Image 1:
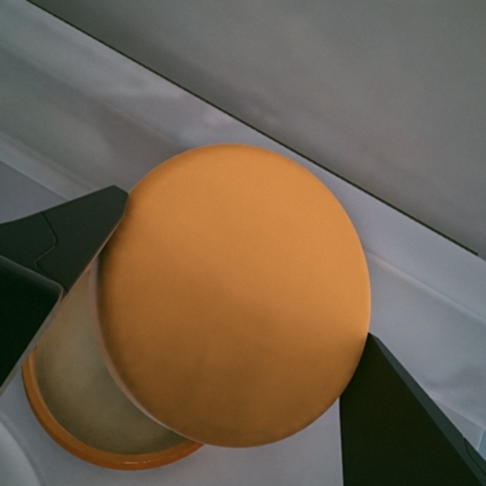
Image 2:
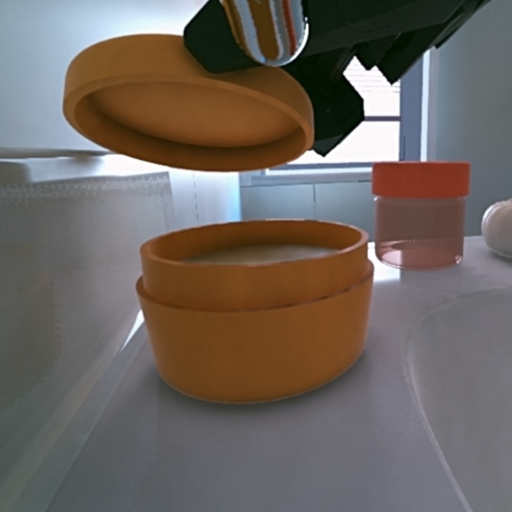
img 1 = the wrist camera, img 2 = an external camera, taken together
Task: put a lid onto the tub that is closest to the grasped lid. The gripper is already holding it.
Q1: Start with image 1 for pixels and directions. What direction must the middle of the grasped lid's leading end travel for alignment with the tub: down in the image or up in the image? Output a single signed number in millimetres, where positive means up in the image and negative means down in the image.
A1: -7.0
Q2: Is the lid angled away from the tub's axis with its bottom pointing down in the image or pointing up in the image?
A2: up
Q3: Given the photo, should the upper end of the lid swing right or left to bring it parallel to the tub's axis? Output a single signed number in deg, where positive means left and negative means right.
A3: 16.3
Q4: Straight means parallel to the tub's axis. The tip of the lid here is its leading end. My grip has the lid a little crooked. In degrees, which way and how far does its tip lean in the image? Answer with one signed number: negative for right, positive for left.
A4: 16.3°
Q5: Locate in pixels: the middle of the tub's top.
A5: [140, 341]
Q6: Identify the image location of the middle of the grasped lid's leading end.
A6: [233, 291]
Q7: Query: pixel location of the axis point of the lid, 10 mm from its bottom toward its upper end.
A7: [251, 288]
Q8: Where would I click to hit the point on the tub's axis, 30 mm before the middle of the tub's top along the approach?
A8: [141, 313]
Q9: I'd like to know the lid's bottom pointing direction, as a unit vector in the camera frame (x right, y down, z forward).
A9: [-0.45, 0.16, 0.88]
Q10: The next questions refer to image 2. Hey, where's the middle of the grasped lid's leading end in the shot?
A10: [202, 138]
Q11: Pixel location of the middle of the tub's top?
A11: [262, 236]
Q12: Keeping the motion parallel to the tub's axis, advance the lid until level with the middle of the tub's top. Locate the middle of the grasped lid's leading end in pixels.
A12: [210, 229]
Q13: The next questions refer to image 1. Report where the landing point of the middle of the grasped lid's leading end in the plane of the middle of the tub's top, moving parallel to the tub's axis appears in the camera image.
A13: [216, 322]
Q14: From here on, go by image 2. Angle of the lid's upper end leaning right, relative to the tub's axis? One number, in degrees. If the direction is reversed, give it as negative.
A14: 4.2
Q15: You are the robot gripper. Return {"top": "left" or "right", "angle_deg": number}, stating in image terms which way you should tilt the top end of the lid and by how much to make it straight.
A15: {"top": "left", "angle_deg": 4.2}
